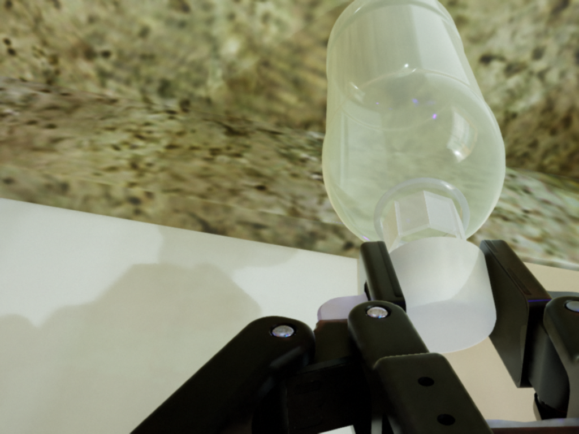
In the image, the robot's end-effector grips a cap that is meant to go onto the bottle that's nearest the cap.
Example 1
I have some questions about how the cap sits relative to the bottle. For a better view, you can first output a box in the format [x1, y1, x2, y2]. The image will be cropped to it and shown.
[360, 200, 530, 370]
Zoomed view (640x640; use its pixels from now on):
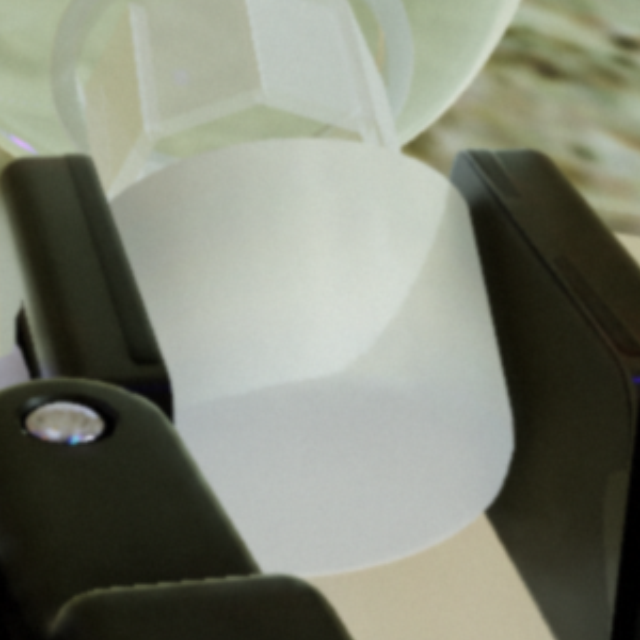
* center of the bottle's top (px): (254, 212)
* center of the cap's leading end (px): (270, 253)
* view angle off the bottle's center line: 40.1 deg
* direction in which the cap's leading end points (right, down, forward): [0.01, -0.78, 0.63]
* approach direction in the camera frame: [0.06, -0.59, 0.81]
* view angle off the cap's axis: 56.6 deg
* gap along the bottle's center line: 5 mm
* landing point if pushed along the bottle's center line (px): (262, 212)
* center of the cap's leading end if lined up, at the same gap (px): (261, 254)

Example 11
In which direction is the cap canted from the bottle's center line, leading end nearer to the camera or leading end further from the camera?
nearer

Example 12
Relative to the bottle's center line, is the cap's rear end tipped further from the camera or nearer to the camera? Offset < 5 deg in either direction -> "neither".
further
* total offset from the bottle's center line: 1 mm
